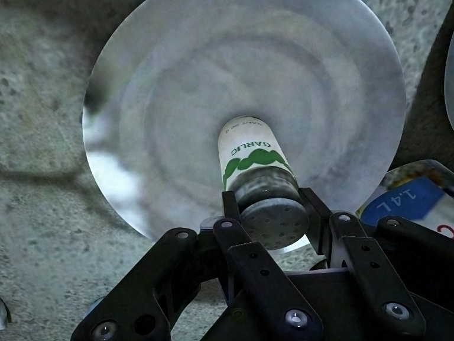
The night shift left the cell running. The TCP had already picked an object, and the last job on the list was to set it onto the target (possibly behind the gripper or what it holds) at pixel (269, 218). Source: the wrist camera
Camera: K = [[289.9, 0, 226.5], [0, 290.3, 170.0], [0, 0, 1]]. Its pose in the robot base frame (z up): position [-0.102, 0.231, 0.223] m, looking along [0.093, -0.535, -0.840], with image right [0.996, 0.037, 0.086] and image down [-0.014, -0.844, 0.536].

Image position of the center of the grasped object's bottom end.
(271, 222)
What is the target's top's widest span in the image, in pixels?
74 px
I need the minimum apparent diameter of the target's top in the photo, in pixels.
54 px
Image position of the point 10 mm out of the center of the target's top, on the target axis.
(273, 231)
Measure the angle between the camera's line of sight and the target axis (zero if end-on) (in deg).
44 deg
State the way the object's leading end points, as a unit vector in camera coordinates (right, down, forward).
[-0.08, -0.65, 0.76]
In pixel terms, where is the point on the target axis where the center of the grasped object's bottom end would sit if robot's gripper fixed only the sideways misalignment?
(271, 225)
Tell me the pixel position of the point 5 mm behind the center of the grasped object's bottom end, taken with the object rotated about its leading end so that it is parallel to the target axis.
(273, 228)
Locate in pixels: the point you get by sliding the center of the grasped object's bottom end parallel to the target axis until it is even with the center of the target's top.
(269, 216)
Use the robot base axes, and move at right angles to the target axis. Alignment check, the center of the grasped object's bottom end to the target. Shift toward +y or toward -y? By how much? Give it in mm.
-y, 2 mm
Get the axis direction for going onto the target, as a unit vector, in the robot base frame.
[0.00, 0.00, -1.00]
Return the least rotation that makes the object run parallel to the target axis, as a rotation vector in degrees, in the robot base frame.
[-8, 0, 0]
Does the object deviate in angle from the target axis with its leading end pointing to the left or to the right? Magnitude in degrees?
right, 2 deg
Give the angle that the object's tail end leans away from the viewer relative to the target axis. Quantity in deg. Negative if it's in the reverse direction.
8
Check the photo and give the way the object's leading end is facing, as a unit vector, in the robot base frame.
[0.00, 0.14, -0.99]
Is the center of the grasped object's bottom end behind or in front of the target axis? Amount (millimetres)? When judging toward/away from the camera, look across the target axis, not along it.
in front, 2 mm
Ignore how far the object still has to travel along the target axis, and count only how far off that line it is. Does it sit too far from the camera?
No.
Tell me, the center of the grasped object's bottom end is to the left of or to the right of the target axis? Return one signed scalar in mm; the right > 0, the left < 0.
1
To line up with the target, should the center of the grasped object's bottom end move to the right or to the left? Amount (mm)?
left, 1 mm
